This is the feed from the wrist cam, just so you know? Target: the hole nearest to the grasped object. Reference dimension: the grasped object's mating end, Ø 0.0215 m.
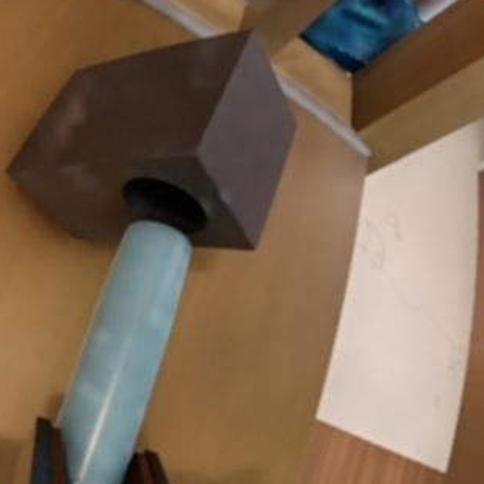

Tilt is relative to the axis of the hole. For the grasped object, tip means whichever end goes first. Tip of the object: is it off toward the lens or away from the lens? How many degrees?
Toward the lens, 7°

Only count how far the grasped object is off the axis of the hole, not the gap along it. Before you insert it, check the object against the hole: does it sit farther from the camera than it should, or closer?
Farther

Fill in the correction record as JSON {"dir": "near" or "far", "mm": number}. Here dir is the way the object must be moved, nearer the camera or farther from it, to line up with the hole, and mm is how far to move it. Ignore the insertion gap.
{"dir": "near", "mm": 4.9}

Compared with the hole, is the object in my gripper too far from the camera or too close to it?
It's too far from the camera.

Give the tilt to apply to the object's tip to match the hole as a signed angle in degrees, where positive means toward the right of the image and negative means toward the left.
+6°

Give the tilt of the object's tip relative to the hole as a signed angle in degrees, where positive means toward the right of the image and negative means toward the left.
-6°

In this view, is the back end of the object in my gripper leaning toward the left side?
No

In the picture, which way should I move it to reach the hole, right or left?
left

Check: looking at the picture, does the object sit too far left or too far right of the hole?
Too far right

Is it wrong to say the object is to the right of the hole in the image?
No
